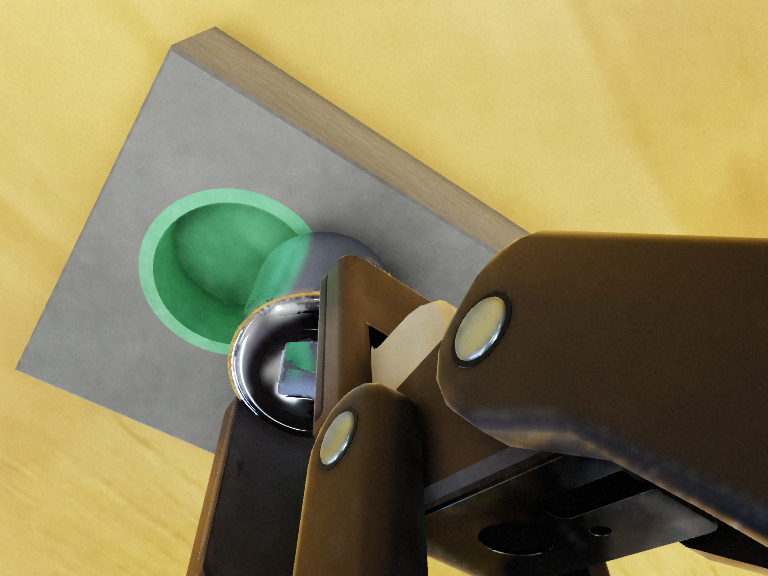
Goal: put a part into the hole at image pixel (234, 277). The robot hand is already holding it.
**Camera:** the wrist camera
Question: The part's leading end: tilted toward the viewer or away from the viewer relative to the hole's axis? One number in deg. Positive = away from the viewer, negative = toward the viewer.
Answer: 1

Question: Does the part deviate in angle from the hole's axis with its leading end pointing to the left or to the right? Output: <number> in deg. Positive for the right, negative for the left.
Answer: 3

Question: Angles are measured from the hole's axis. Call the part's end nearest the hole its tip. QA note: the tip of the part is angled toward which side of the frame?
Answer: Right

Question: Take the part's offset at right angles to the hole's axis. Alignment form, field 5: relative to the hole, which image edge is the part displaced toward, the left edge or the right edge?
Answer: Right edge

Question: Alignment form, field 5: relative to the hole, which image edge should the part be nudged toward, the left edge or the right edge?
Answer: Left edge

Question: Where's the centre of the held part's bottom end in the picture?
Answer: [325, 294]

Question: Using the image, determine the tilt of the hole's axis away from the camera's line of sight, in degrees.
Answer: 28°

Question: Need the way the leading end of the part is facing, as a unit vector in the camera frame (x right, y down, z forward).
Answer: [-0.02, -0.44, 0.90]

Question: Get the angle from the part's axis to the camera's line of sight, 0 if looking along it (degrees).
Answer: 27°

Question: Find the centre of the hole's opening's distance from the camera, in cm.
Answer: 12.2 cm

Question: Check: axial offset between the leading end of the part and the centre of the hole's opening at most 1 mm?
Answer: yes

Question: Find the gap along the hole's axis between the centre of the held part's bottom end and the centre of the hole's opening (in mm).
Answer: 0.9 mm

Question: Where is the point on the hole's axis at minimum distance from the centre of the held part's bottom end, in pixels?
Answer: [234, 280]

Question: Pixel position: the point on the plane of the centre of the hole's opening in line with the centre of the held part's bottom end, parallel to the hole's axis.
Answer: [325, 292]
